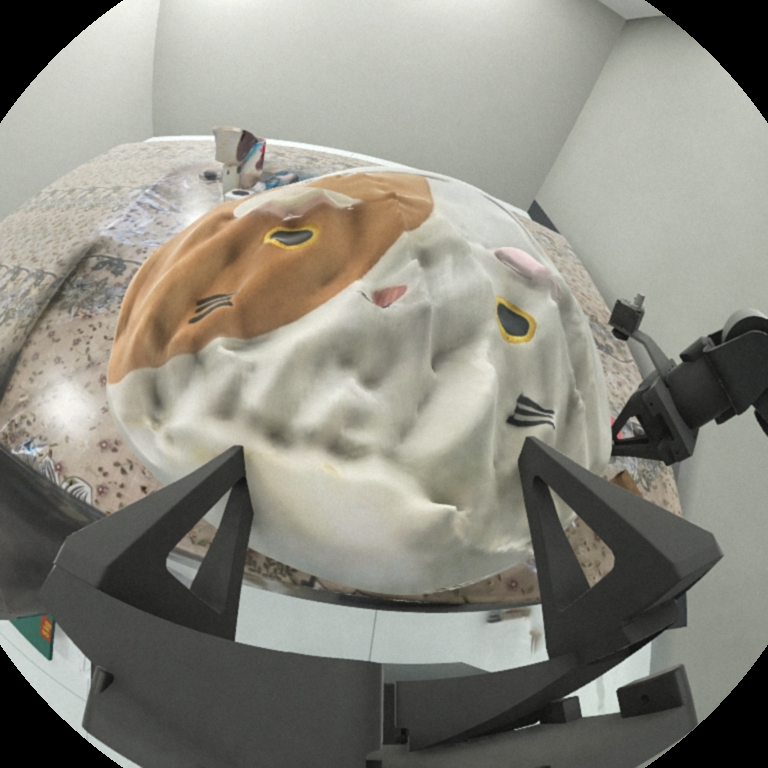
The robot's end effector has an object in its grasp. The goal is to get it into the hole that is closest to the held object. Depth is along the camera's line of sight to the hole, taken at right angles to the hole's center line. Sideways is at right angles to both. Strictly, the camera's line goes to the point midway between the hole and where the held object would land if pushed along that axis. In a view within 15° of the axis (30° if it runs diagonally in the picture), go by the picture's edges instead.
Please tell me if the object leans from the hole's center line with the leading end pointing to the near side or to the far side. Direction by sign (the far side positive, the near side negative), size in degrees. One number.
17
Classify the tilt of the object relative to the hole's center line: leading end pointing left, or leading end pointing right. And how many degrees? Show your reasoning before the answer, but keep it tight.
Leading end at [611, 462]
10 mm back along its center line: [610, 453]
If it were straight, that would be at [606, 454]
The difference has a component of 3.6 px right
At about 0.94 px/mm, that's 3.6 / 0.94 = 3.8 mm
Its tail end leans asin(3.8 / 10) = 22° that way, so its leading end points left
Final answer: Left, 22°
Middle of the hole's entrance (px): [619, 474]
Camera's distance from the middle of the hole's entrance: 36.8 cm
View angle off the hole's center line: 77°
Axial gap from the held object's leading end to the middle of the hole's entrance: 16.8 mm
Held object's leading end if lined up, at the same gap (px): [611, 461]
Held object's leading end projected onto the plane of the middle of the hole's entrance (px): [619, 474]
